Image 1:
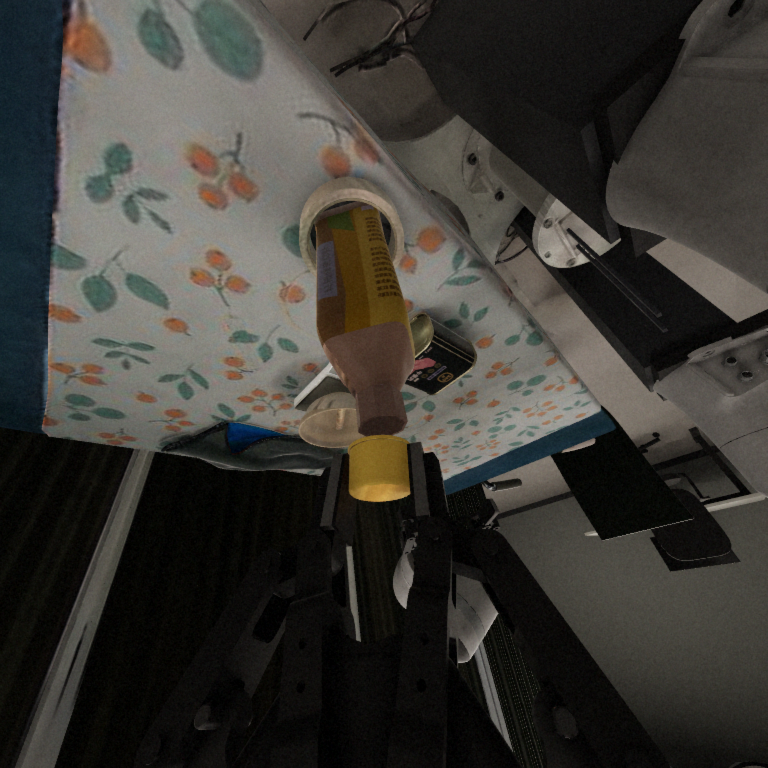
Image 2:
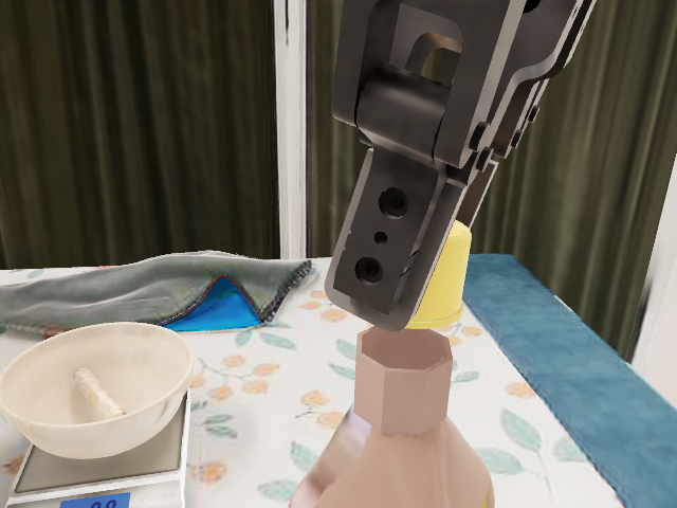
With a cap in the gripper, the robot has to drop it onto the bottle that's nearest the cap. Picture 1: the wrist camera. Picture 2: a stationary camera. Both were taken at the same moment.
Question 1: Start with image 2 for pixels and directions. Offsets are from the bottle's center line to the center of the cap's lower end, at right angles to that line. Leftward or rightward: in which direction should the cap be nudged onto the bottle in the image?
Rightward

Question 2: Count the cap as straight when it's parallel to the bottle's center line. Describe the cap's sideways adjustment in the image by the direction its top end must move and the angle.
Left, 3°

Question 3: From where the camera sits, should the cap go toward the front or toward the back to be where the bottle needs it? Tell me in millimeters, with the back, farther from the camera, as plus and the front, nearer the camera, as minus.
-5 mm

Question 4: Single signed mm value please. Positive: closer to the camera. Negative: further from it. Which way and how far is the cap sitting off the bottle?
-5

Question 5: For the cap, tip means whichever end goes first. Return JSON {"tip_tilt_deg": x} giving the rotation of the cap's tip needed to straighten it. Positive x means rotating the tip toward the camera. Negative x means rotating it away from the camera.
{"tip_tilt_deg": -5}

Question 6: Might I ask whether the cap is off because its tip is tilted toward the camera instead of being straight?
Yes

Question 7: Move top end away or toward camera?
toward
